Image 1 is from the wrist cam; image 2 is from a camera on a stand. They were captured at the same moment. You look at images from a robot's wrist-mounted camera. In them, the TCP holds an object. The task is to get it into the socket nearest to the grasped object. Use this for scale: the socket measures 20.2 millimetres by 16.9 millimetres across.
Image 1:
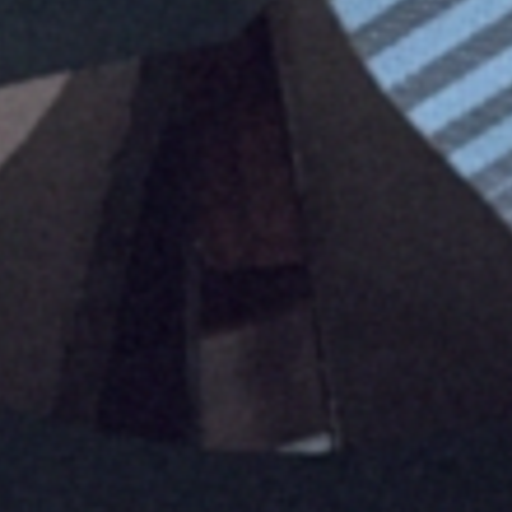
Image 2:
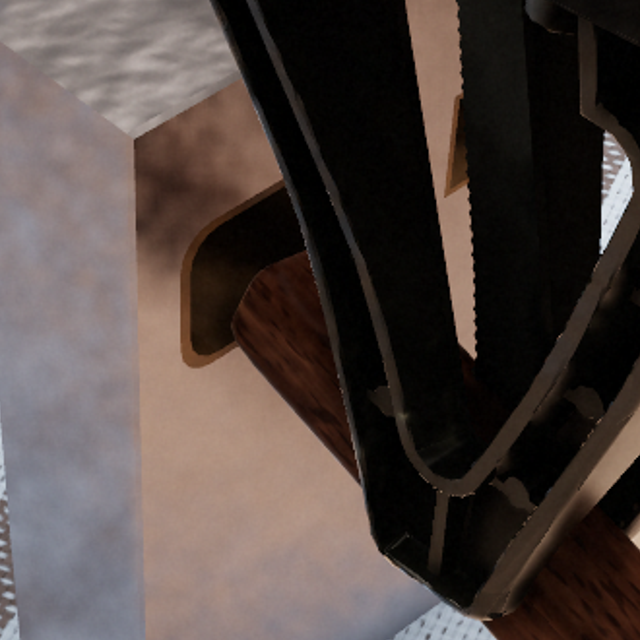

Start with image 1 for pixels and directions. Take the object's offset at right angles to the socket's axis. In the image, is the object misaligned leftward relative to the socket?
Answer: No
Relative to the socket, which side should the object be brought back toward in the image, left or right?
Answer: Left
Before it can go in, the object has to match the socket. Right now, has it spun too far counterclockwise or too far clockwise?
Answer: clockwise
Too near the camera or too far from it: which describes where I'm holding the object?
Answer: Too near the camera.
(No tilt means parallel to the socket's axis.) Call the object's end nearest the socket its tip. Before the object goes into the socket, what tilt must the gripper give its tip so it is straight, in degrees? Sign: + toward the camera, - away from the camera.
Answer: -15°
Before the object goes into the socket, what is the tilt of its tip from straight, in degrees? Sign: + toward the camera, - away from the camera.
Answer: +15°
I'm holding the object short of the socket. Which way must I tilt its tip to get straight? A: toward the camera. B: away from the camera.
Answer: B
